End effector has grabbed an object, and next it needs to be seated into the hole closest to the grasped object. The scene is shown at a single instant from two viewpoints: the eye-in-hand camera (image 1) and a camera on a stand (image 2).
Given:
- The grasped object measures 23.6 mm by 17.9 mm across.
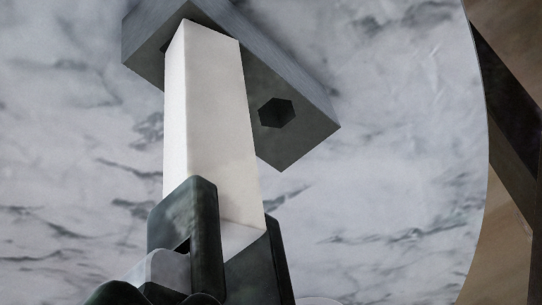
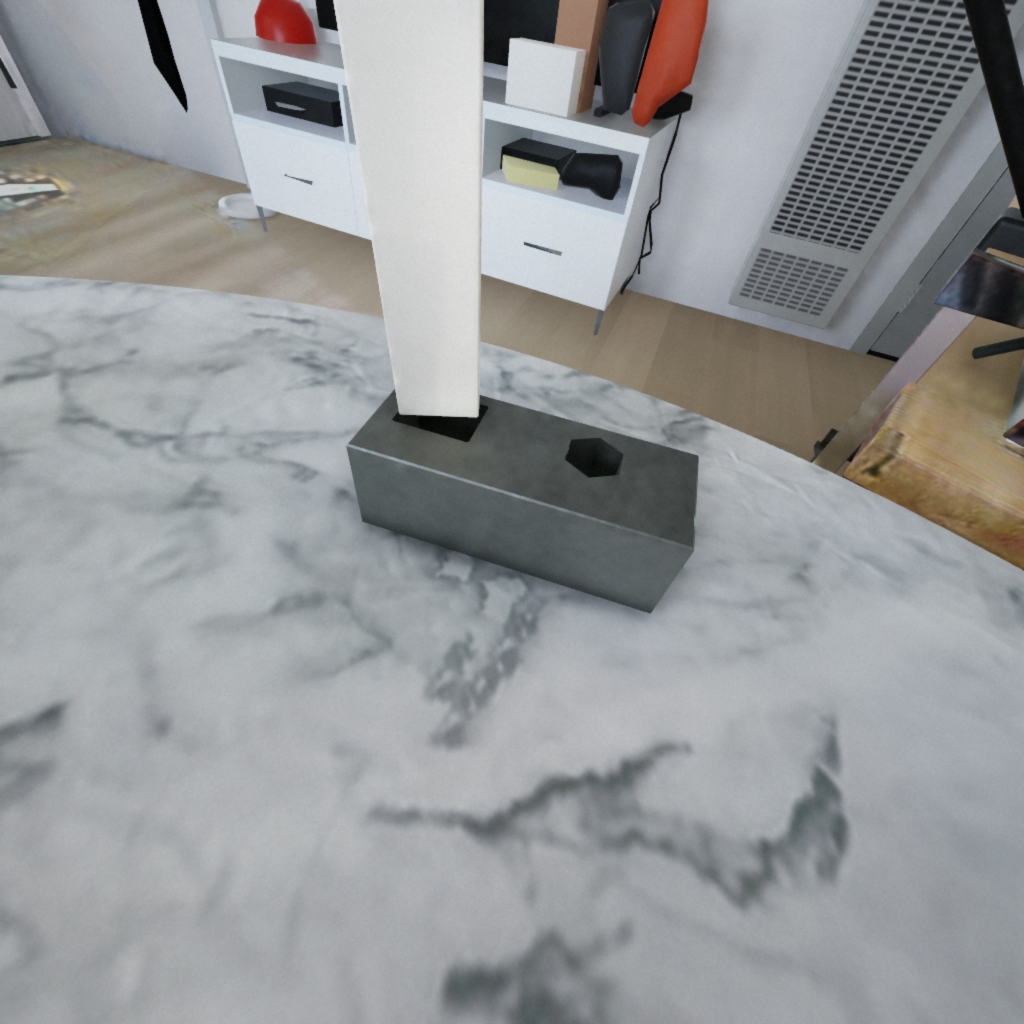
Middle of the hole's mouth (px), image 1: (197,51)
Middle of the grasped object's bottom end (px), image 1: (201,46)
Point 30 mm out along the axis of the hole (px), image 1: (205,98)
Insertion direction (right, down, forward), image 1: [-0.18, -0.68, 0.72]
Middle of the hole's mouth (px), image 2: (441,413)
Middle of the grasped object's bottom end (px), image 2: (441,398)
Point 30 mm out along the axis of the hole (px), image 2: (441,319)
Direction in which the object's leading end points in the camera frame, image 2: [-0.06, 0.63, 0.78]
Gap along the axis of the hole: 2.5 mm
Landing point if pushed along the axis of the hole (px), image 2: (441,405)
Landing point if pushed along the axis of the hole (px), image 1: (201,43)
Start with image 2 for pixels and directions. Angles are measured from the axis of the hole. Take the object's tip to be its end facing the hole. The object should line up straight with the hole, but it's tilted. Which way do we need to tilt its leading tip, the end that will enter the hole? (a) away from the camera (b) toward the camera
b
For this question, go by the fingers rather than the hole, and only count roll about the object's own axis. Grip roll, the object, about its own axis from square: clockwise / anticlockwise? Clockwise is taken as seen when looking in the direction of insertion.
Anticlockwise
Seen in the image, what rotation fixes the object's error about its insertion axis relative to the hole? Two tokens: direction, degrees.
clockwise 19
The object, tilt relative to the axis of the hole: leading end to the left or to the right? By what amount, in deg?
3° right
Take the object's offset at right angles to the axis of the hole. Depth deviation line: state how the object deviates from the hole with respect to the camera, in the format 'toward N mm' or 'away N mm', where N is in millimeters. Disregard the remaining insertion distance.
away 4.1 mm
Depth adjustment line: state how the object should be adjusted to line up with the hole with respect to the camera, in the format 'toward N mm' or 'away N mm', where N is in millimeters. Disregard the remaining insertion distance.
toward 4.1 mm
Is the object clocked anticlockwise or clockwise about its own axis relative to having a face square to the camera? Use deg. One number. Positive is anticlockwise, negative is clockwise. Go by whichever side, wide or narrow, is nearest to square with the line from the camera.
-6
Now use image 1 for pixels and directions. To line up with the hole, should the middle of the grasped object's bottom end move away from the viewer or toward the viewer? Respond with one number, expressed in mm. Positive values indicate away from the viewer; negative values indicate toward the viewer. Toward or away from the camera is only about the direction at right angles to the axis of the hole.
+3.7
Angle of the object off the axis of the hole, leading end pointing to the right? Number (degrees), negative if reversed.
+3
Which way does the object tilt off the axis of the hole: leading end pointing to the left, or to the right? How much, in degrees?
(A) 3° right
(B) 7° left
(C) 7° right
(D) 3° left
A
